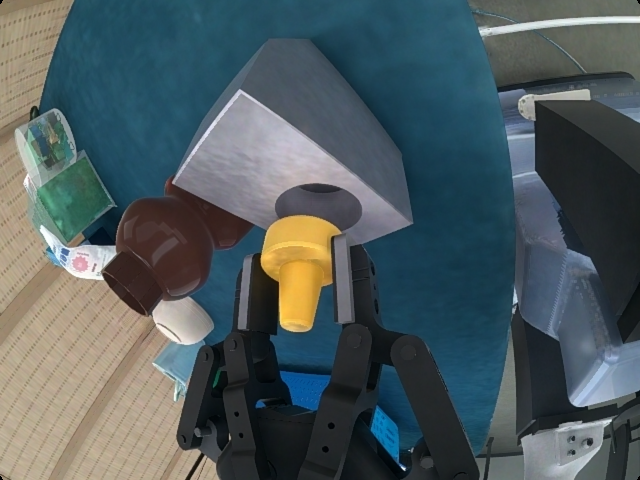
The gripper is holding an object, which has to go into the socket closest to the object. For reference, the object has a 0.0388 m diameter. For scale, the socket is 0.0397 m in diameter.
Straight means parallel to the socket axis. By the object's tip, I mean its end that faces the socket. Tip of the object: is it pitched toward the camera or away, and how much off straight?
Away, 8°
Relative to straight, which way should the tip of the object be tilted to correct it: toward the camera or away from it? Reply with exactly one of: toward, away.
toward
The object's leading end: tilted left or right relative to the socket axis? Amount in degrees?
1° right
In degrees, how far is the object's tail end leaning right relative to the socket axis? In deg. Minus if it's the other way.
-1
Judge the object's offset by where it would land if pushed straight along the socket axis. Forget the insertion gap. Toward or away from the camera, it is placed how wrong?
Too far away from the camera
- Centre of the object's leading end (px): (305, 240)
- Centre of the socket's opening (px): (318, 212)
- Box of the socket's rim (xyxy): [275, 183, 362, 234]
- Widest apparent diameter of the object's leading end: 78 px
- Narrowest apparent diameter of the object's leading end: 47 px
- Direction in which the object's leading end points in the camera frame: [0.06, -0.80, 0.60]
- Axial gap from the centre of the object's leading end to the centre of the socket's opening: 6 mm
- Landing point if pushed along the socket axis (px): (306, 229)
